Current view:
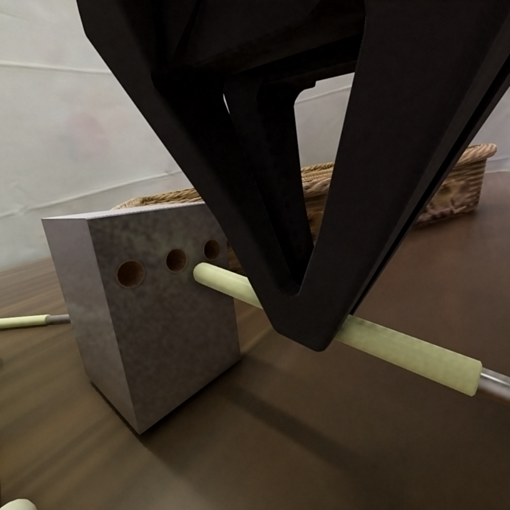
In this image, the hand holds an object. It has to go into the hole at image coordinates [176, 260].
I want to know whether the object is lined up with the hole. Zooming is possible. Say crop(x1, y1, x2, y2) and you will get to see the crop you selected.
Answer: crop(140, 220, 280, 360)
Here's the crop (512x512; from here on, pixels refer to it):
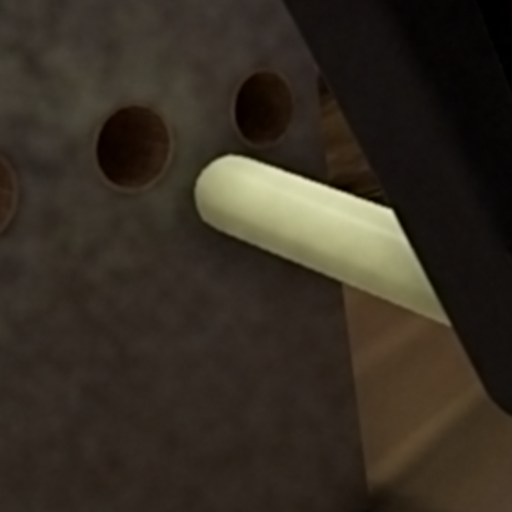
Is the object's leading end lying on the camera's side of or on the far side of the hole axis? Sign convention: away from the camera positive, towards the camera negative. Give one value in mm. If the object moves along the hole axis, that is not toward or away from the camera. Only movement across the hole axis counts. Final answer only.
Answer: 8.1
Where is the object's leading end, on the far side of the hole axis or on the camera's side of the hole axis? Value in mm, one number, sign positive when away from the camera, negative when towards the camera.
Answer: 8.1
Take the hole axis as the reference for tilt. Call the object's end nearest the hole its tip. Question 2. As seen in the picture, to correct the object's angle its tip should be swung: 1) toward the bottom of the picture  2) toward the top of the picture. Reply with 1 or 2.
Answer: 1
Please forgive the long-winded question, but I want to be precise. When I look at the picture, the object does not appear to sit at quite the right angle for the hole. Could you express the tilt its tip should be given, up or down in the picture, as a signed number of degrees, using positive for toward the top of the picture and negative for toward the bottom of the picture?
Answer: -6°
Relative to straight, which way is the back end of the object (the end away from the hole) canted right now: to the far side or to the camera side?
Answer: Far side
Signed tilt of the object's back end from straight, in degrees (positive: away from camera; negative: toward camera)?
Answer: +2°
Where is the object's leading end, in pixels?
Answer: (215, 186)
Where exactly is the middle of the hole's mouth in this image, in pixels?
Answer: (134, 147)
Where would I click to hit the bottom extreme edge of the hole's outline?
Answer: (124, 188)
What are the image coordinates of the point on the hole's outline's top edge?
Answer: (143, 105)
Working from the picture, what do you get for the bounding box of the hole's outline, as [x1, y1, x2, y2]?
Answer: [95, 105, 170, 188]
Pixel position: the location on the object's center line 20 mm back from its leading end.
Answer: (357, 242)
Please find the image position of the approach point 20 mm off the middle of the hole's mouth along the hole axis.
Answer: (270, 171)
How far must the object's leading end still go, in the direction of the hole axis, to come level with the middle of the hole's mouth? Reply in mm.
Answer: 2.9 mm
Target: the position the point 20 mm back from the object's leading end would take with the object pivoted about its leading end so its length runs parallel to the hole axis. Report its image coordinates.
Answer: (357, 216)
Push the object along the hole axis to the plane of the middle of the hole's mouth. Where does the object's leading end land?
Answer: (197, 183)
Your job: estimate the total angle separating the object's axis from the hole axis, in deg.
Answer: 7°
